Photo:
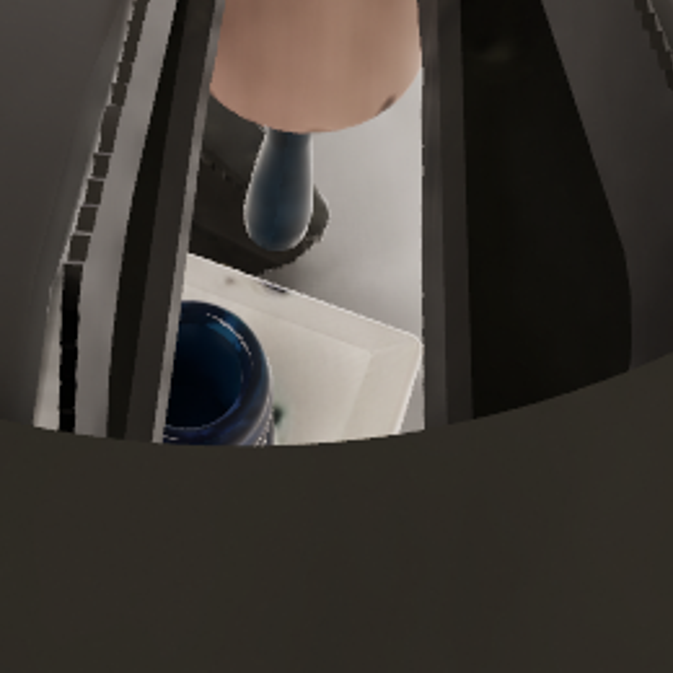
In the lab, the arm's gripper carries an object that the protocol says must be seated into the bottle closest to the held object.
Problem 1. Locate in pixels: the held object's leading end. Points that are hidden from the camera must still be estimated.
(275, 231)
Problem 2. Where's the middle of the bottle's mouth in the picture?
(188, 371)
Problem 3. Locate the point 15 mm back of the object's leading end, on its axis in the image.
(291, 116)
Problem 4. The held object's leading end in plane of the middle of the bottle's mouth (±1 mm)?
no
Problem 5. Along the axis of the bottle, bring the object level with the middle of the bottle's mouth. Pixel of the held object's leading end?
(271, 255)
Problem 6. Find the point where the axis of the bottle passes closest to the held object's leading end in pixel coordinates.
(190, 349)
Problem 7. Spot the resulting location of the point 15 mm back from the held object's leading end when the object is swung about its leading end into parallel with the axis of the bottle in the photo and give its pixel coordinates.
(289, 131)
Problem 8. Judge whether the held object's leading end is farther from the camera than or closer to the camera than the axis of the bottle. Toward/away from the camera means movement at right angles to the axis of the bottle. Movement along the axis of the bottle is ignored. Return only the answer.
farther
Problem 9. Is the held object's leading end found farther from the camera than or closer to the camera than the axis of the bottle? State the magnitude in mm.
9 mm farther
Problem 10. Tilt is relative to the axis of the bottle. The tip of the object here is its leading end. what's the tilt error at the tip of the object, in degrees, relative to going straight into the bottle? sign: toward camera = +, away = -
+4°
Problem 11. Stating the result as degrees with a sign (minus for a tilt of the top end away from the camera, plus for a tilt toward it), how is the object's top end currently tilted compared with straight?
-4°
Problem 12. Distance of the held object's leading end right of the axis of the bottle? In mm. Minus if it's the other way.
5
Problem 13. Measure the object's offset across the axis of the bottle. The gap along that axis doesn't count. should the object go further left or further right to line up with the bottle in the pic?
further left
